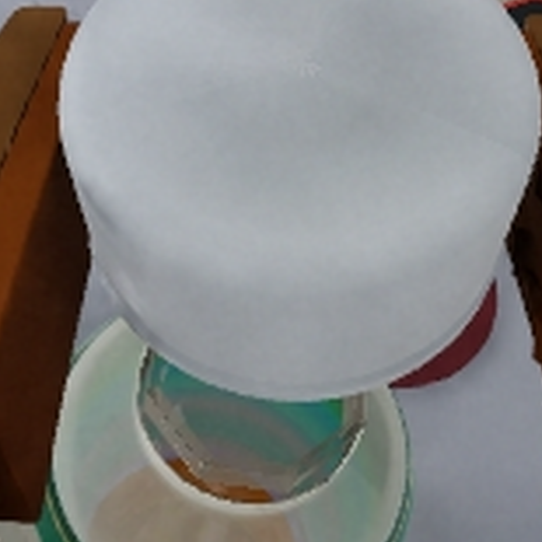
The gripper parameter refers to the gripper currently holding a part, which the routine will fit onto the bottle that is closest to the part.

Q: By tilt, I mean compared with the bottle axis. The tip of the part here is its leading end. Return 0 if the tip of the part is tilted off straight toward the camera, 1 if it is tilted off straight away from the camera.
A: 1
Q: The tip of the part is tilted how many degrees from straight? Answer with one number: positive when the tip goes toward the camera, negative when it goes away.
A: -2.4°
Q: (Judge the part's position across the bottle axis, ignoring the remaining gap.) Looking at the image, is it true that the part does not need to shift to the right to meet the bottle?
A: No
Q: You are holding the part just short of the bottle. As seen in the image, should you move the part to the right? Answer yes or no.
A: Yes
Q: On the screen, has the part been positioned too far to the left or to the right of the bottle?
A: It has been positioned too far to the left.
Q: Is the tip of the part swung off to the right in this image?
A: Yes.
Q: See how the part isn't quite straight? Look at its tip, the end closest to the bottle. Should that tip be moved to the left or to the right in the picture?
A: Left
